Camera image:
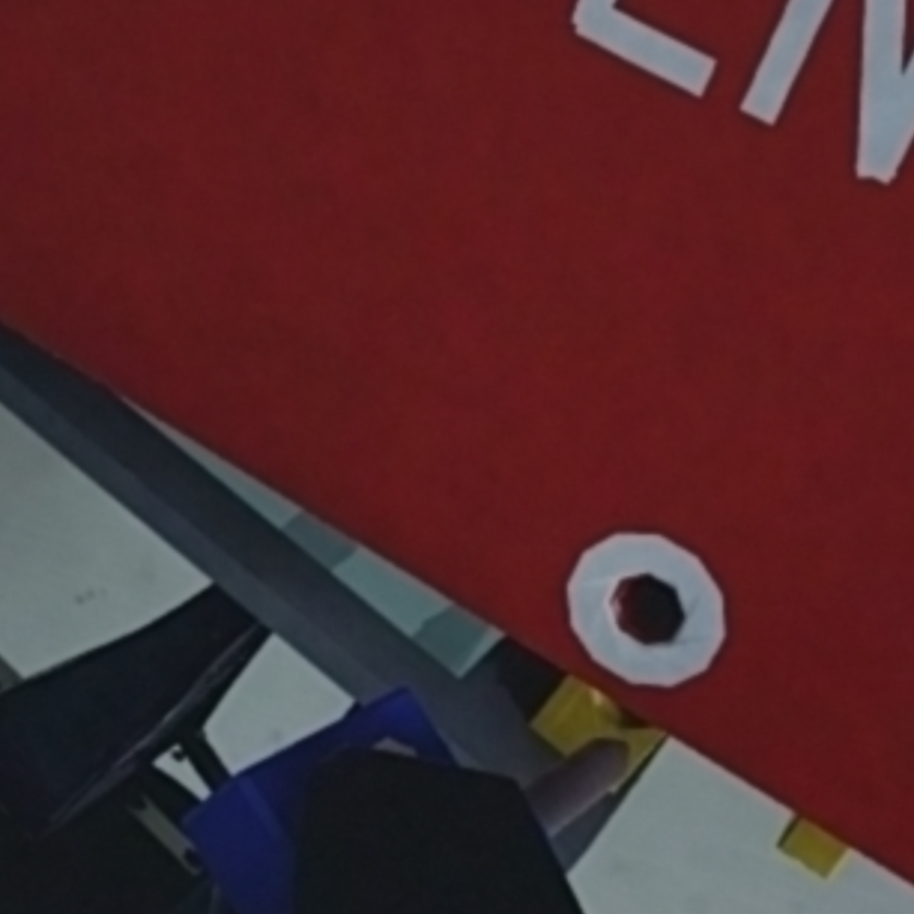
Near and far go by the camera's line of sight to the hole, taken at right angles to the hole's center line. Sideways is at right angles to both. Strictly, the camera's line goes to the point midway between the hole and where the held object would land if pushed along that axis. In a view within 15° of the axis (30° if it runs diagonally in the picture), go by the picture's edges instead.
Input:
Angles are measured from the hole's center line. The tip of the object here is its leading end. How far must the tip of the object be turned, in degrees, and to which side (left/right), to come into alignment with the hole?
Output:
9 degrees, left
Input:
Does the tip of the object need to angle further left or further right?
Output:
Further left
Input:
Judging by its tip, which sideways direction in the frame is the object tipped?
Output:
Right
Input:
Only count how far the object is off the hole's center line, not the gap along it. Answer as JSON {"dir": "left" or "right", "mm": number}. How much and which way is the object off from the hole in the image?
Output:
{"dir": "right", "mm": 8.4}
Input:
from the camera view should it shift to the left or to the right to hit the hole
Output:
to the left
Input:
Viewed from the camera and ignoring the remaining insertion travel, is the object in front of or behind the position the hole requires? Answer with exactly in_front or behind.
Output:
behind
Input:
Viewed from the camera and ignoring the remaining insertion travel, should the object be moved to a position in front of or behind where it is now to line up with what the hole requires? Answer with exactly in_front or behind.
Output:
in_front
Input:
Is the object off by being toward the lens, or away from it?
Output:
Away from the lens, 8.6 mm.
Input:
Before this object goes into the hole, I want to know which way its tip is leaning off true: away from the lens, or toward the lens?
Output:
Away from the lens
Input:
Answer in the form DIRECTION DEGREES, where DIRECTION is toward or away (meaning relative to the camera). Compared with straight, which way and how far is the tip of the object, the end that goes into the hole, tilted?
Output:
away 2
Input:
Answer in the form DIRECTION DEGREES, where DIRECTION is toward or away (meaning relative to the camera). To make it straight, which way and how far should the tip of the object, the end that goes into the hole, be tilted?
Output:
toward 2
